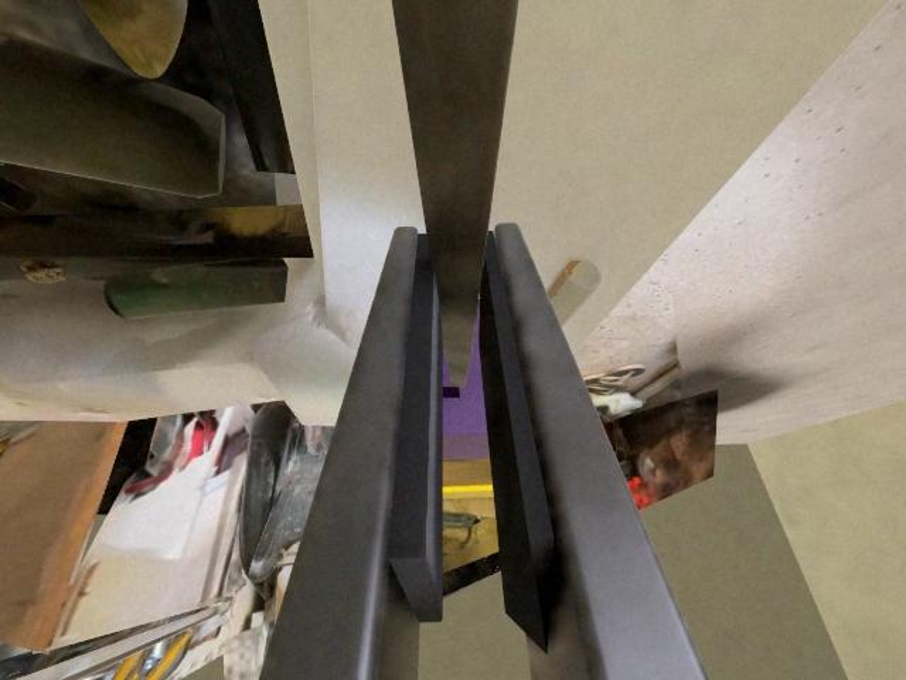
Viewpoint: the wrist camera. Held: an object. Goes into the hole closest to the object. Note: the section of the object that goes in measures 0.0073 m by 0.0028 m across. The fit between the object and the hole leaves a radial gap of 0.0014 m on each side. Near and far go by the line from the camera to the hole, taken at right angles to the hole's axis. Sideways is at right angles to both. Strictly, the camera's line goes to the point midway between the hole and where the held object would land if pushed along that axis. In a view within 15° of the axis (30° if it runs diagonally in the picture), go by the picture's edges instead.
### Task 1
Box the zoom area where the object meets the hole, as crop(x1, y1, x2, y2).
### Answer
crop(370, 310, 520, 460)
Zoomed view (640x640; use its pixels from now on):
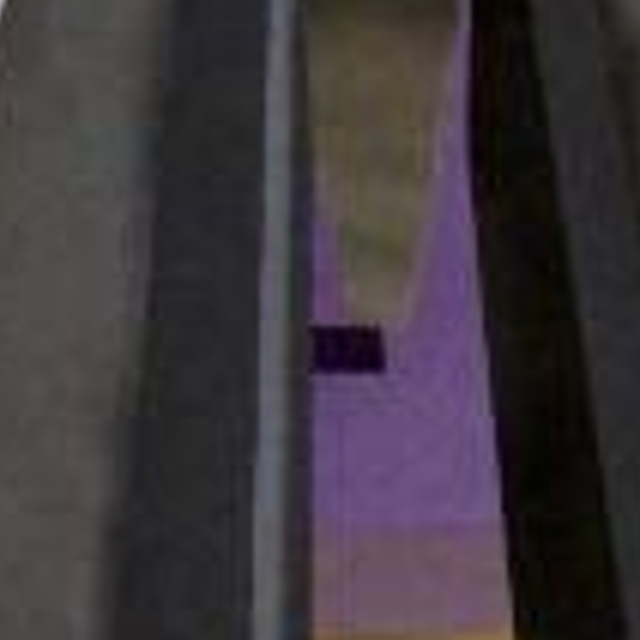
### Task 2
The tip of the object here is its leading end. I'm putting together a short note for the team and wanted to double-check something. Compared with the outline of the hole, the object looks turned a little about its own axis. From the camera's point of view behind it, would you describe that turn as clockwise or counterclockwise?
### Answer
Clockwise
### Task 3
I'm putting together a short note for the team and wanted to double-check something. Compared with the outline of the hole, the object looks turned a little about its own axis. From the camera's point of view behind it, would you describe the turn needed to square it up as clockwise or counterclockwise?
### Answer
Counterclockwise
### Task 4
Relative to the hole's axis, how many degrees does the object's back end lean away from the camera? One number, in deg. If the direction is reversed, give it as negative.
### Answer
-17
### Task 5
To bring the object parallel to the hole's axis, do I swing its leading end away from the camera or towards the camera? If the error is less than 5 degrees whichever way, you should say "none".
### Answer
towards
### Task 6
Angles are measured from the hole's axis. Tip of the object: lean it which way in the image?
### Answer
Left
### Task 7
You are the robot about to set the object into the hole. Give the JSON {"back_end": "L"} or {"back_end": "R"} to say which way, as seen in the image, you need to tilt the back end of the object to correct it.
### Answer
{"back_end": "R"}
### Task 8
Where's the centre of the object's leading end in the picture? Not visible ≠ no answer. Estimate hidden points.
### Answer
(379, 315)
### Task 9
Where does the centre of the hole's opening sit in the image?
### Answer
(340, 349)
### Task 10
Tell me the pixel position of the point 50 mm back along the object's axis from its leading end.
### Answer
(380, 203)
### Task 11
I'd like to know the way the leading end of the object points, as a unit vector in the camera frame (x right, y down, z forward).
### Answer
[0.01, 0.28, 0.96]
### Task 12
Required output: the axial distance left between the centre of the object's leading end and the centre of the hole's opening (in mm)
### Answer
10.8 mm
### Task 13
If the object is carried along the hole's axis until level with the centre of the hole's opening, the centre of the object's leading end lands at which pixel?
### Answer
(358, 352)
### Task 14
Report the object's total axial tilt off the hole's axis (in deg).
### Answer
18 degrees
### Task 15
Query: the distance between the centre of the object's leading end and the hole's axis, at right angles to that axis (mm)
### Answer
2.1 mm
